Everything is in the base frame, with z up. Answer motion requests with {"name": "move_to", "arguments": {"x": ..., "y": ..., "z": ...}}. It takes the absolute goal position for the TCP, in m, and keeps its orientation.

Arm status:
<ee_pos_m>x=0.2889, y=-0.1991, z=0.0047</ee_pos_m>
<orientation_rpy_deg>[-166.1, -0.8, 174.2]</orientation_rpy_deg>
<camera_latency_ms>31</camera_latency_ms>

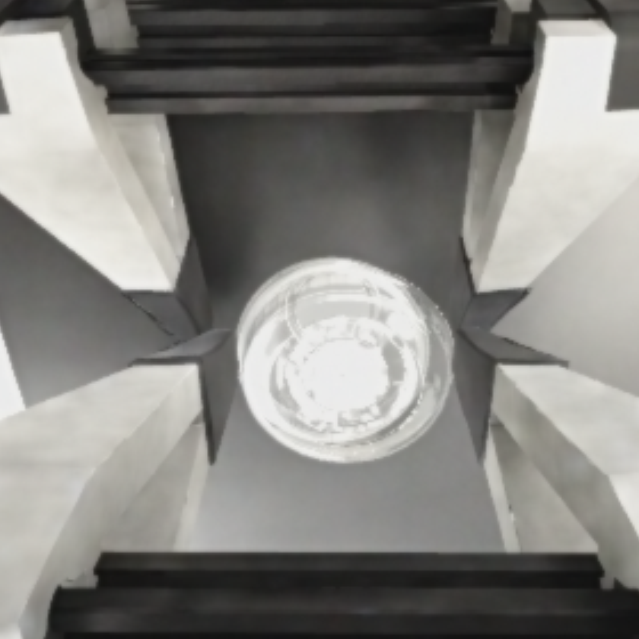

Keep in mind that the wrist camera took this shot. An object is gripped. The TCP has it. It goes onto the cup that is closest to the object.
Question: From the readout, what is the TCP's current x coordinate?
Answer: 0.2889 m
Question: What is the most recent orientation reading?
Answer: [-166.1, -0.8, 174.2]
